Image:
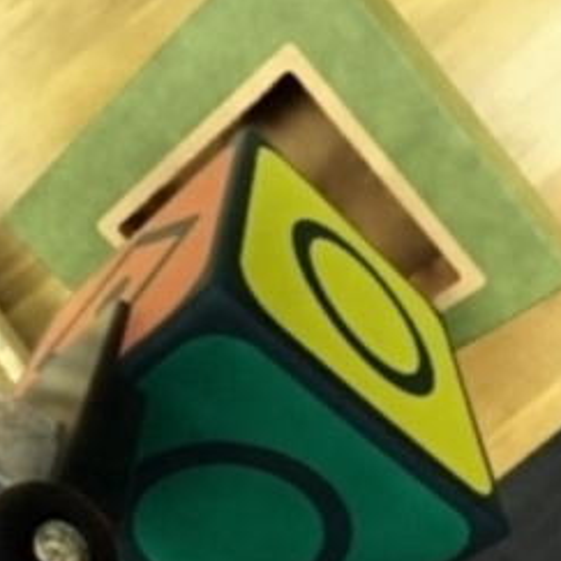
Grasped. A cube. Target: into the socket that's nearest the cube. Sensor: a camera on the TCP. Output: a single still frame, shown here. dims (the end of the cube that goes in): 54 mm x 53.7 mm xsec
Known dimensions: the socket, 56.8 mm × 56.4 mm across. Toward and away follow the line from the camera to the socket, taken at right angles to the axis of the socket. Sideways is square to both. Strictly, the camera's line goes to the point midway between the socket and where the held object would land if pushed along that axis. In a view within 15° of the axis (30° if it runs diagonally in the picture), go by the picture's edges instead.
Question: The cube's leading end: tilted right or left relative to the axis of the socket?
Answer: Left
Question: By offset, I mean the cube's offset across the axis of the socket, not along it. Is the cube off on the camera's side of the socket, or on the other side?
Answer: the other side
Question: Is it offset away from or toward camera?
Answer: Away
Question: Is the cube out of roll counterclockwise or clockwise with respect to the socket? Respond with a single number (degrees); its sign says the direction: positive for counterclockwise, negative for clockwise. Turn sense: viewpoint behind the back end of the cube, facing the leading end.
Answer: +1
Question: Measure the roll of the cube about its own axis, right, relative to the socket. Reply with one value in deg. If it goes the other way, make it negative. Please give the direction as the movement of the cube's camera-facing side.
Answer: -1
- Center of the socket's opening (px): (282, 252)
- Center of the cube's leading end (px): (253, 310)
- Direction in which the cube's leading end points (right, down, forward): [-0.01, -0.51, 0.86]
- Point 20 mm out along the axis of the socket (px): (257, 293)
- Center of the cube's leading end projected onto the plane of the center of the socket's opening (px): (282, 262)
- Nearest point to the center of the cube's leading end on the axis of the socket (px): (253, 300)
